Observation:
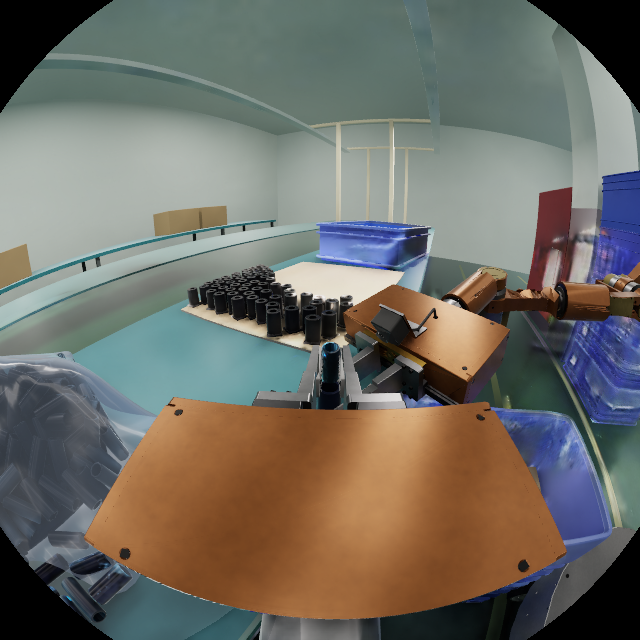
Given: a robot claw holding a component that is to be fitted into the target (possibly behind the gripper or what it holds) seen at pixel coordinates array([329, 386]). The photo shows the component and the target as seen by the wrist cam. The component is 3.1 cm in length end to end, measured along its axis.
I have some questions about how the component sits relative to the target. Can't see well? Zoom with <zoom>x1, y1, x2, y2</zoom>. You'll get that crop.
<zoom>270, 330, 370, 430</zoom>
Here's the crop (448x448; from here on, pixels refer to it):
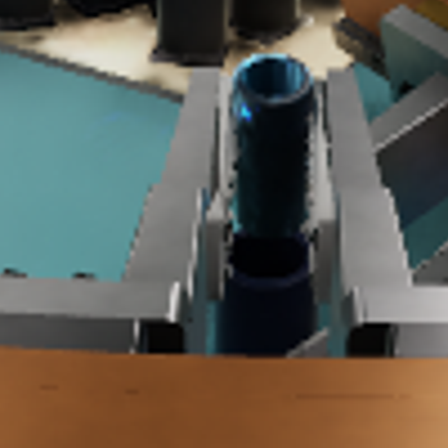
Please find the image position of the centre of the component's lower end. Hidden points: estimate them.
(271, 213)
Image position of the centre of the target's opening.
(267, 253)
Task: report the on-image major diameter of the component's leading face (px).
74 px
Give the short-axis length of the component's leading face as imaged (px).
54 px
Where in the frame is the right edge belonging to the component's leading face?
(308, 214)
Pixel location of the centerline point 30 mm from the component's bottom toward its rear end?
(272, 82)
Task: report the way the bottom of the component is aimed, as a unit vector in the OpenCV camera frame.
[0.02, 0.82, 0.57]
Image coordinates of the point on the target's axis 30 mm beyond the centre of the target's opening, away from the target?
(271, 108)
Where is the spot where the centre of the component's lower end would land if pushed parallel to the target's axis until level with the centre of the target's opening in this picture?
(270, 253)
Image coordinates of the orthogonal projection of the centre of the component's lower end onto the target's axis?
(268, 213)
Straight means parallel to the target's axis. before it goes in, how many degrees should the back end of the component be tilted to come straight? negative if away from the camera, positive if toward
-11°
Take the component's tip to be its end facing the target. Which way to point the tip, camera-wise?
Toward the camera.
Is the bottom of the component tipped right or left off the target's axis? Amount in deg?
right, 1 degree
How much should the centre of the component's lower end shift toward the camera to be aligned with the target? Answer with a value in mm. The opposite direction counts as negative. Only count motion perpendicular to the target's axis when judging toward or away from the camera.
0.1
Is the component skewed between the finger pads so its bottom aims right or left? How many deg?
0 degrees
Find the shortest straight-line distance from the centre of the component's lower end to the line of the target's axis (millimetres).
0.5 mm
